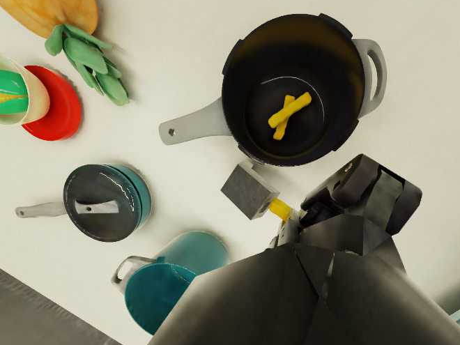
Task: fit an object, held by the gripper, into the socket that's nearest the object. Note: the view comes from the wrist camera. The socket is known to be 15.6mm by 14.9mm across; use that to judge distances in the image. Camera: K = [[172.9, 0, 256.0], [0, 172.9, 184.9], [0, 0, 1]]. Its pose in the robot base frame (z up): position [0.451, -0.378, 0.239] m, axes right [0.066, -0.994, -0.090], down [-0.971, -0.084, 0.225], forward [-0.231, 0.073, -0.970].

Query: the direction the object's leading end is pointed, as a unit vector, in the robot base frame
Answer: [0.46, 0.82, -0.32]

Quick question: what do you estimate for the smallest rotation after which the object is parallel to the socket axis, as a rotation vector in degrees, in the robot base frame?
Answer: [-6, 3, -1]

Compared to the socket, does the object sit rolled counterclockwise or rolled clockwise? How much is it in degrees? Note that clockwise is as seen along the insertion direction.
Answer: Hard to tell from this view: somewhere between 9° counterclockwise and 45° counterclockwise. I'd look again from closer, or from another side.

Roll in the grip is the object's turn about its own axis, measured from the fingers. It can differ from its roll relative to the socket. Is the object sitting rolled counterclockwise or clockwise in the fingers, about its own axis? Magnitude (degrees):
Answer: Unclear from this view: somewhere between 6° counterclockwise and 42° counterclockwise. I'd look again from closer, or from another side.

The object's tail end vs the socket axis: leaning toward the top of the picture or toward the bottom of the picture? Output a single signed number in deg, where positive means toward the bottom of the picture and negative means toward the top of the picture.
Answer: -3

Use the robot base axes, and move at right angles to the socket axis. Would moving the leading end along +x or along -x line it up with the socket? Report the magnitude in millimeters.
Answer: 9.0 mm -x

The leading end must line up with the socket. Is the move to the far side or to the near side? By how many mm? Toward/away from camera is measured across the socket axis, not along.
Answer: Can't tell exactly from this view: somewhere between 7.0 mm to the near side and 11.0 mm to the far side. I'd look again from closer, or from another side.
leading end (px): (271, 201)
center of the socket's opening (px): (264, 207)
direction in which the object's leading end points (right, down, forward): [-0.76, -0.59, 0.27]
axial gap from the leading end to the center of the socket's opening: 2.5 mm
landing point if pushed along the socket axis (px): (269, 200)
